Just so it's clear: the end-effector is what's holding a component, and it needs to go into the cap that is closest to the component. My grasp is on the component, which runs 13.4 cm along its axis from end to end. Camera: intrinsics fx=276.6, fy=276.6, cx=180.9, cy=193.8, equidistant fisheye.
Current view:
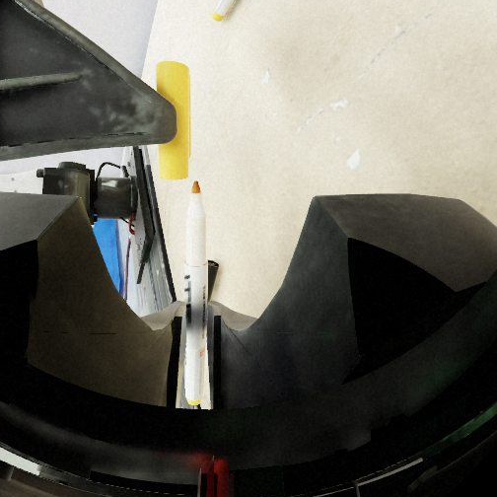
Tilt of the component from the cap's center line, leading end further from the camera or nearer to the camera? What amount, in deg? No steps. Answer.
further, 1°
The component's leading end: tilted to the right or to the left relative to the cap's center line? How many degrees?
0°
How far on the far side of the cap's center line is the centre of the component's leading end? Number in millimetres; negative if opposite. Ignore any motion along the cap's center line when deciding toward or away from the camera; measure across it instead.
1.5
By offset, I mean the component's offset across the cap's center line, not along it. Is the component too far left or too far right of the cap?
right
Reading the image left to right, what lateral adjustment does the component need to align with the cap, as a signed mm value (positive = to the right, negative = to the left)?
-8.2 mm
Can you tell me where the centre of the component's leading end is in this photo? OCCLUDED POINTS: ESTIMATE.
(196, 180)
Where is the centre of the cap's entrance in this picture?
(174, 177)
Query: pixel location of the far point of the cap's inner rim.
(174, 174)
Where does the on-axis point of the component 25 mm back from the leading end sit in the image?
(196, 242)
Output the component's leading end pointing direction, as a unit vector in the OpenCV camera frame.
[-0.02, -0.97, -0.24]
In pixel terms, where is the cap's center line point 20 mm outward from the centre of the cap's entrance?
(175, 227)
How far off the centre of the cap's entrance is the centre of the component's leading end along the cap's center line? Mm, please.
1.8 mm
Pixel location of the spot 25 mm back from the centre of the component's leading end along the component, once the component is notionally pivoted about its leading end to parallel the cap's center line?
(196, 241)
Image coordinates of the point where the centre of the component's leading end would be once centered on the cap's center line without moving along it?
(174, 181)
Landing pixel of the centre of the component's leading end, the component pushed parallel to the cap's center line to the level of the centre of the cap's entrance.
(196, 175)
